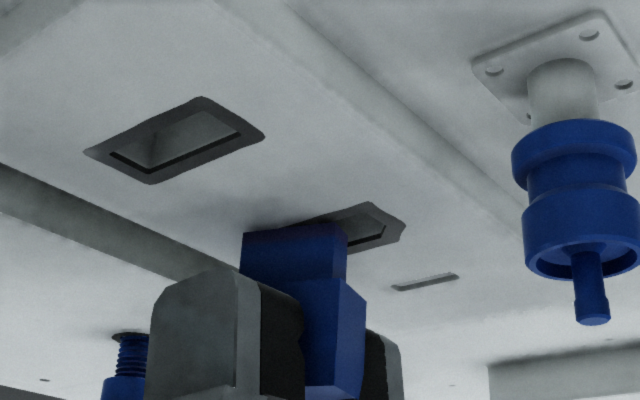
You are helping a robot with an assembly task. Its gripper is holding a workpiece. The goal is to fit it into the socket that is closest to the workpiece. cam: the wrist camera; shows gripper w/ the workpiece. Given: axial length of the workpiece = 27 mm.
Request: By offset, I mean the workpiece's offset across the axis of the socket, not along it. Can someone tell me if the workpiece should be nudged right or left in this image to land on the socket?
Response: It should be nudged right.
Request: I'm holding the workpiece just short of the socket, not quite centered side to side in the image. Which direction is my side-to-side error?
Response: Leftward.
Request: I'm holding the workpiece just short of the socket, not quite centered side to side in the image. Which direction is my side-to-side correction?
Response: Rightward.
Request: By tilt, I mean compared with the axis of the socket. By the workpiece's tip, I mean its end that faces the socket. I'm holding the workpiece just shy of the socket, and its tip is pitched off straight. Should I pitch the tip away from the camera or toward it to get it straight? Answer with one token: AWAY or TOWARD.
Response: AWAY
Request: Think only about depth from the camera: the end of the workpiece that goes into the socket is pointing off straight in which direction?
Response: Toward the camera
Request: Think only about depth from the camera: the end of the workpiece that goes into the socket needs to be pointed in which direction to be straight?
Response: Away from the camera
